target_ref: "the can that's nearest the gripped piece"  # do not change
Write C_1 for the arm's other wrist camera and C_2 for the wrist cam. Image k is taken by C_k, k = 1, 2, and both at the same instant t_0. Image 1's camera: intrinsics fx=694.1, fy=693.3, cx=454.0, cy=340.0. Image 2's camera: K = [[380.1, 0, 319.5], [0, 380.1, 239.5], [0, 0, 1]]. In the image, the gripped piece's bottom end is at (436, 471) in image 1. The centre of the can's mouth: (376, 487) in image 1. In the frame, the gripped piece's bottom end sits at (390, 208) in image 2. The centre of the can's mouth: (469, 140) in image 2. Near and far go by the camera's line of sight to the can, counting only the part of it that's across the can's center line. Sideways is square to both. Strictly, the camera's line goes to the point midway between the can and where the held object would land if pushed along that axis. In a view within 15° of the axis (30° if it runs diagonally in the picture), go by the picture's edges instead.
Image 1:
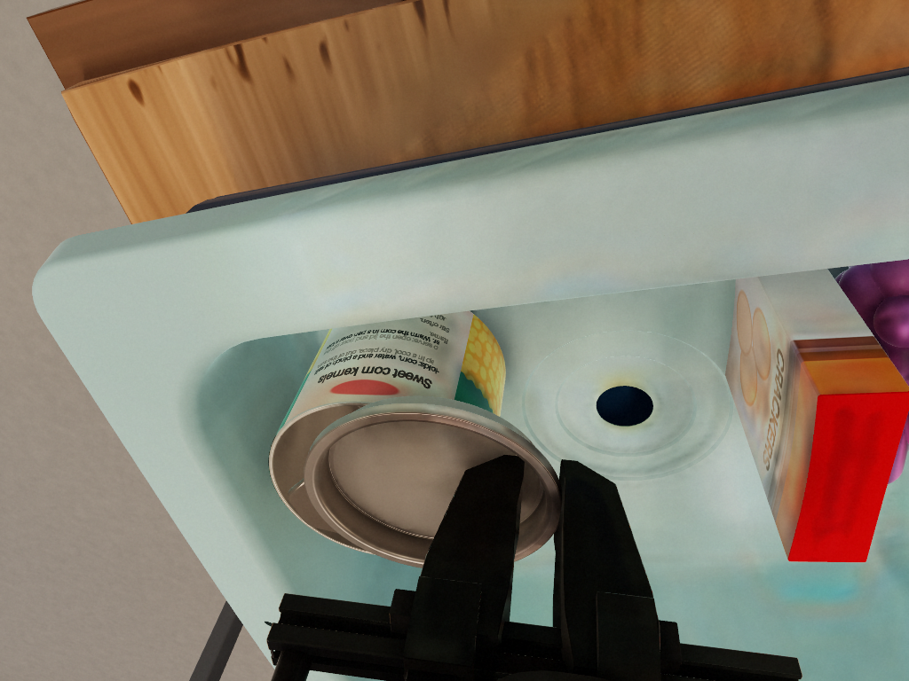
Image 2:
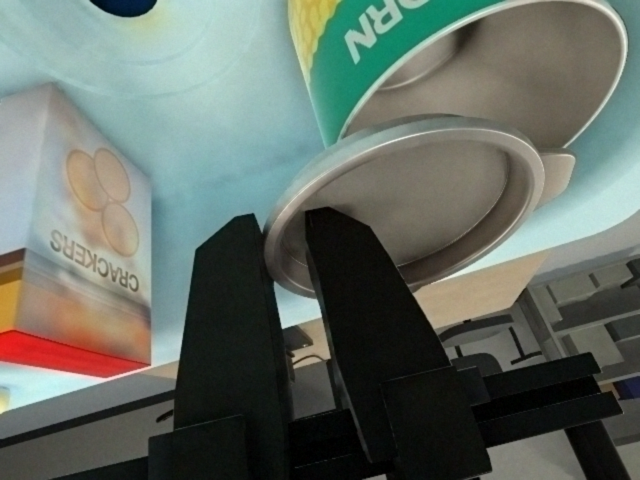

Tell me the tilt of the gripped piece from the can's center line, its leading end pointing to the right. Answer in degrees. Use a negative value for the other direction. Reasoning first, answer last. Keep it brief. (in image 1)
Leading end at (436, 471)
10 mm back along its center line: (429, 505)
If it were straight, that would be at (429, 503)
The difference has a component of 1.4 px to the right
At about 4.22 px/mm, that's 1.4 / 4.22 = 0.3 mm
Its back end leans asin(0.3 / 10) = 2° that way, so its leading end points to the left
Final answer: -2
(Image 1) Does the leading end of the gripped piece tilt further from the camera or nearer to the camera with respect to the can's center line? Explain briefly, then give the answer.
If it were straight, the gripped piece would be seen about 48° from end-on
It's seen about 53° from end-on
Its back end leans 53 - 48 = 5° further from the camera, so its leading end points nearer to the camera
Final answer: Nearer
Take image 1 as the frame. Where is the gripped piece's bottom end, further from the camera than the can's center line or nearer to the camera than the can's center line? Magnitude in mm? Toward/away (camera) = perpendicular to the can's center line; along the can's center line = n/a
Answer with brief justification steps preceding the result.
Image 1: leading end at (436, 471), can at (376, 487)
Image 2: leading end at (390, 208), can at (469, 140)
Let g be the gap along the axis, d the offset away from image 1's camera, and s the offset to the right in image 1
s ≈ 13.7 mm
In image 1 it looks -7.7 mm out along the axis: 0.77 g + 0.64 d - 0.03 s = -7.7
In image 2 it looks 4.9 mm out along the axis: 0.84 g - 0.37 d - 0.4 s = 4.9
Solving: g = 4.8 mm, d = -17.2 mm
Final answer: 17.2 mm nearer
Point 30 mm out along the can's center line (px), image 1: (346, 584)
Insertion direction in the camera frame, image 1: [0.15, -0.58, 0.80]
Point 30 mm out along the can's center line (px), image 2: (536, 265)
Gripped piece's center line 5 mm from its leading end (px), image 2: (396, 225)
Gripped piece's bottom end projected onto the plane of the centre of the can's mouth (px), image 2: (384, 192)
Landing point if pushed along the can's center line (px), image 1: (439, 458)
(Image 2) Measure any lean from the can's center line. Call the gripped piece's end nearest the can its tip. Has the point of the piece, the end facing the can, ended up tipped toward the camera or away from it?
Away from it
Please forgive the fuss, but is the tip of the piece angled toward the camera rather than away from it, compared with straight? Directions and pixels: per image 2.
No
